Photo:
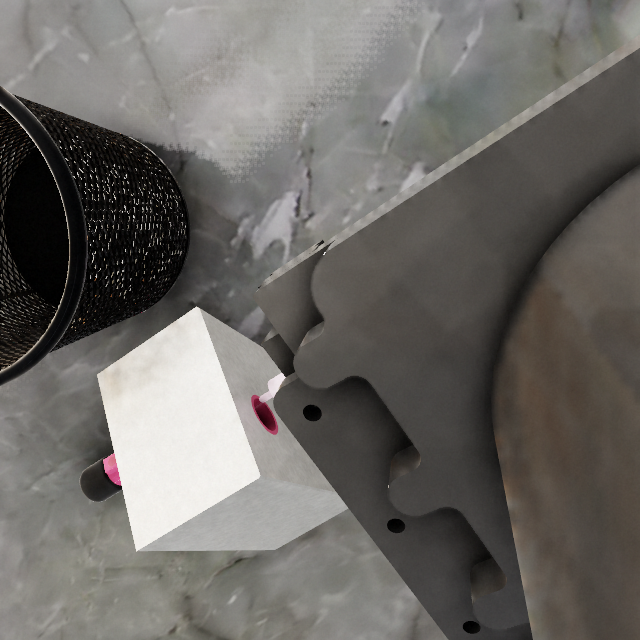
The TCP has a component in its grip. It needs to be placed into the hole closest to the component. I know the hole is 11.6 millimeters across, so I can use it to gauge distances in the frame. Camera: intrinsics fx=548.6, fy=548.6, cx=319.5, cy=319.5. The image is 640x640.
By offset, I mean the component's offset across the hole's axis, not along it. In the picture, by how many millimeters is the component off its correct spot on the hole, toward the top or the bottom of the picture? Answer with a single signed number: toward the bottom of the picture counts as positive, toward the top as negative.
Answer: -4.5 mm
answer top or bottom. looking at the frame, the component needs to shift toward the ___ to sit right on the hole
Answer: bottom
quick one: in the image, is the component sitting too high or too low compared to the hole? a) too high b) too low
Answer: a
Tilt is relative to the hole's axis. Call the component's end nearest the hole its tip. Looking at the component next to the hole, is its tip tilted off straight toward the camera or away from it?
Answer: Its tip is tilted off away from the camera.
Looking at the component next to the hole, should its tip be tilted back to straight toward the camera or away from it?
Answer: Its tip should be tilted back toward the camera.
